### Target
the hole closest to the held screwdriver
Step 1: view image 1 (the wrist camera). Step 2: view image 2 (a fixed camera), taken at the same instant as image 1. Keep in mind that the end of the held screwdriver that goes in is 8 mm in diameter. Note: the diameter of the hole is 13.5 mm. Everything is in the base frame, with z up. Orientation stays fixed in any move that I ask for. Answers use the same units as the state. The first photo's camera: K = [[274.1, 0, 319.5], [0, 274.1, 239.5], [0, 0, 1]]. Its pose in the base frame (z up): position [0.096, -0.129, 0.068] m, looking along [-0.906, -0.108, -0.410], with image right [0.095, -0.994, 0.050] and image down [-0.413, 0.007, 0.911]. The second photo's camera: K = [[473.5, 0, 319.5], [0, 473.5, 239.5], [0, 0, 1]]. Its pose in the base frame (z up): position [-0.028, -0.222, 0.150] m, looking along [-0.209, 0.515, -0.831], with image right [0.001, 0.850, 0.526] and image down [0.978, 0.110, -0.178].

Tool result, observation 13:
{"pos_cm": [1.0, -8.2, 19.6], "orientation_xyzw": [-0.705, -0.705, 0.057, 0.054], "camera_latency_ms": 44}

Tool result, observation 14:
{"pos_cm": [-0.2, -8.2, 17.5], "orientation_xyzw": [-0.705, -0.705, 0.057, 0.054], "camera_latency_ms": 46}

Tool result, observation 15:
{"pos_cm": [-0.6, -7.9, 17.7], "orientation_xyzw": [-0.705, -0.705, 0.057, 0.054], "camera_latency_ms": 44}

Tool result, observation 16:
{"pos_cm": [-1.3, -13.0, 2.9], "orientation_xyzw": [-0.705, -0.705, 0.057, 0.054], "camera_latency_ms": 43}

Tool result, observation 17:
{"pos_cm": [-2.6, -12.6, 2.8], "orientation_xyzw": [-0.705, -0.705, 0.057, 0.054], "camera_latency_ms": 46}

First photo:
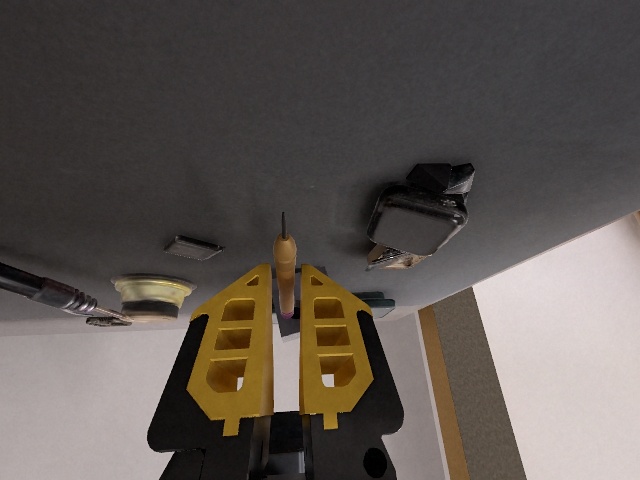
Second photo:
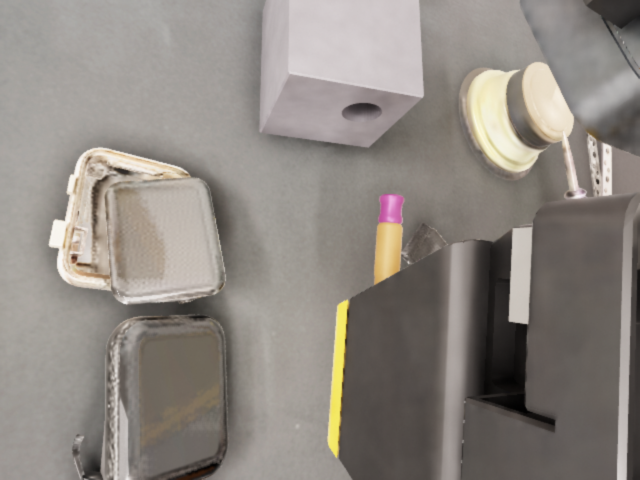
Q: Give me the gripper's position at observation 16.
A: [-1.3, -13.0, 2.9]

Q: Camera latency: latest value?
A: 46 ms

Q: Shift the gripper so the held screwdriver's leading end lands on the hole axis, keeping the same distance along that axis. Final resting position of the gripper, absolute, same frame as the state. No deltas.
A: [-2.6, -13.2, 2.1]
